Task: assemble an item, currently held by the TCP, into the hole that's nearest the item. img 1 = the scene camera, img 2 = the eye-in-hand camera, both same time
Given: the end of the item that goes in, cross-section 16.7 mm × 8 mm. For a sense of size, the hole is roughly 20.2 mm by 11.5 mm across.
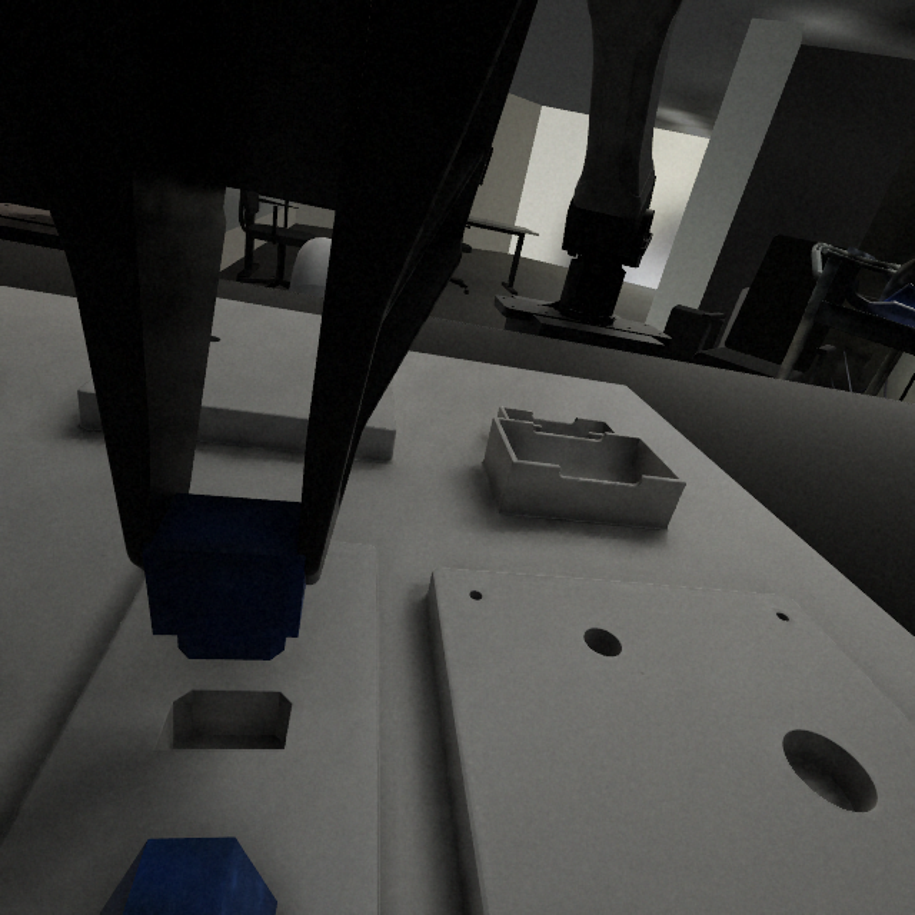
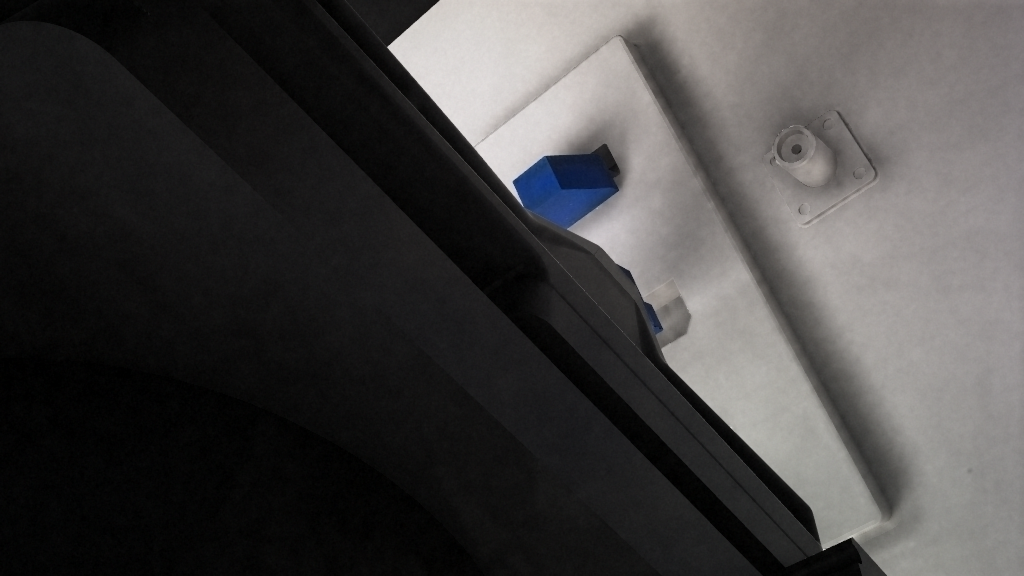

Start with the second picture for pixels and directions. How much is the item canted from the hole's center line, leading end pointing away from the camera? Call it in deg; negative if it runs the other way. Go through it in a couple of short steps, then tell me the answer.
If it were straight, the item would be seen about 28° from end-on
It's seen about 33° from end-on
Its back end leans 33 - 28 = 5° further from the camera, so its leading end points nearer to the camera
Answer: -5
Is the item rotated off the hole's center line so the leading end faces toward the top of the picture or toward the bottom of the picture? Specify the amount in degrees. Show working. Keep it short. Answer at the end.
Leading end at (621, 334)
10 mm back along its center line: (594, 323)
If it were straight, that would be at (596, 329)
The difference has a component of 4.6 px toward the top of the picture
At about 5.37 px/mm, that's 4.6 / 5.37 = 0.9 mm
Its back end leans asin(0.9 / 10) = 5° that way, so its leading end points toward the bottom of the picture
Answer: 5 degrees down
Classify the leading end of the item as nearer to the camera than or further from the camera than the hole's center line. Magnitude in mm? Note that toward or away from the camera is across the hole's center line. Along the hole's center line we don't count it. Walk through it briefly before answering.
The second picture: leading end at (621, 334), hole at (644, 326)
The first picture: leading end at (234, 640), hole at (229, 718)
Let g be the gap along the axis, d the offset away from the second picture's camera, and s the offset downward in the second picture
s ≈ 2.7 mm
In the second picture it looks 4.0 mm out along the axis: 0.45 g + 0.89 d - 0.01 s = 4.0
In the first picture it looks 11.9 mm out along the axis: 0.62 g - 0.63 d + 0.48 s = 11.9
Solving: g = 14.3 mm, d = -2.7 mm
Answer: 2.7 mm nearer
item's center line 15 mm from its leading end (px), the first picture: (234, 576)
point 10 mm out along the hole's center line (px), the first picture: (230, 677)
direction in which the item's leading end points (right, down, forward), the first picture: [-0.21, 0.82, 0.53]
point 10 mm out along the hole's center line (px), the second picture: (622, 321)
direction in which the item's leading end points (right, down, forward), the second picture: [0.59, 0.24, 0.77]
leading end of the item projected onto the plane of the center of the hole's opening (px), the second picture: (653, 342)
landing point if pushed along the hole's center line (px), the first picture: (232, 699)
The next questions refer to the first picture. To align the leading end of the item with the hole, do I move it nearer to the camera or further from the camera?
nearer
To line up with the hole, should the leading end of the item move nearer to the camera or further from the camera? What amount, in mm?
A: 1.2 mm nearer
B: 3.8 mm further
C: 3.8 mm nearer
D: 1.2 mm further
C
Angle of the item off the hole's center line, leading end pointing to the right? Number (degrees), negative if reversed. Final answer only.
1
